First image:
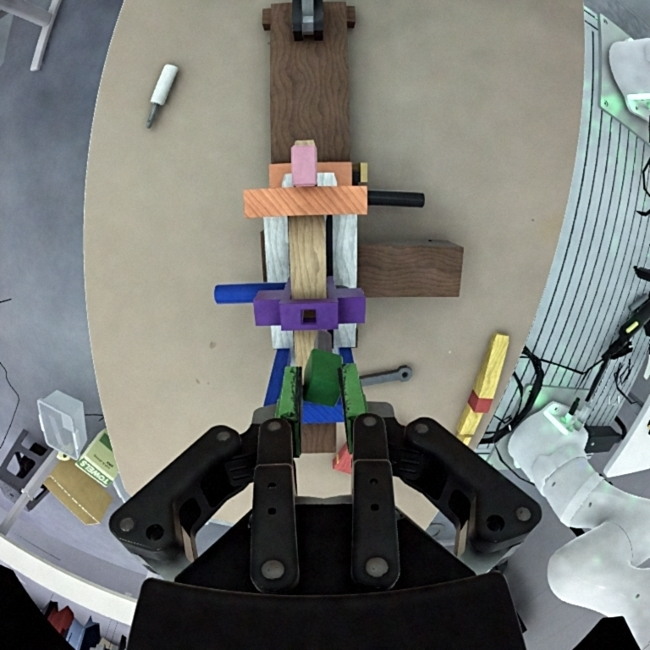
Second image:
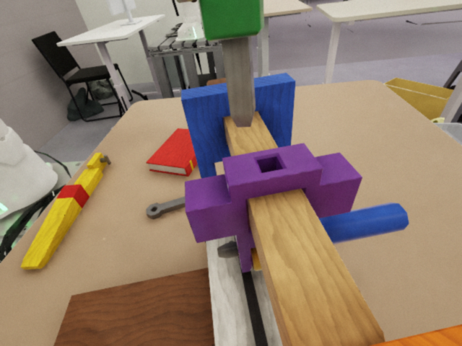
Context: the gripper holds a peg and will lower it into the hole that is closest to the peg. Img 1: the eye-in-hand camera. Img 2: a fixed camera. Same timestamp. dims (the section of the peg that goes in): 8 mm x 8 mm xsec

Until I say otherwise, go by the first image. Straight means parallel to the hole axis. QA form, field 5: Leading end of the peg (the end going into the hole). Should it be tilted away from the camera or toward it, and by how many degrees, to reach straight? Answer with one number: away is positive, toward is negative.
7°
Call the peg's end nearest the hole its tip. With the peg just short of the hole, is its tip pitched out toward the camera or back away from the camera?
Out toward the camera
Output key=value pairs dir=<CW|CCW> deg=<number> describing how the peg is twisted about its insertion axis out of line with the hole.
dir=CW deg=19
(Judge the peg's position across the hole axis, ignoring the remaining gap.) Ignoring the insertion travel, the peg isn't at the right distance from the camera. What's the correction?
Bring it closer to the camera.
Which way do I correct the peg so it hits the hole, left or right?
left
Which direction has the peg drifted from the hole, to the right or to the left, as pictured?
It has drifted to the right.
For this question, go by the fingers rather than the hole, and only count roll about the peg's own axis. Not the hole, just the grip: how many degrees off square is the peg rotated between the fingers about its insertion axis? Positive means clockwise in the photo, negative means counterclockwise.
19°
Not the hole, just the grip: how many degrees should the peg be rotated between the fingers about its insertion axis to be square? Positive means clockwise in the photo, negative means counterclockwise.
-19°
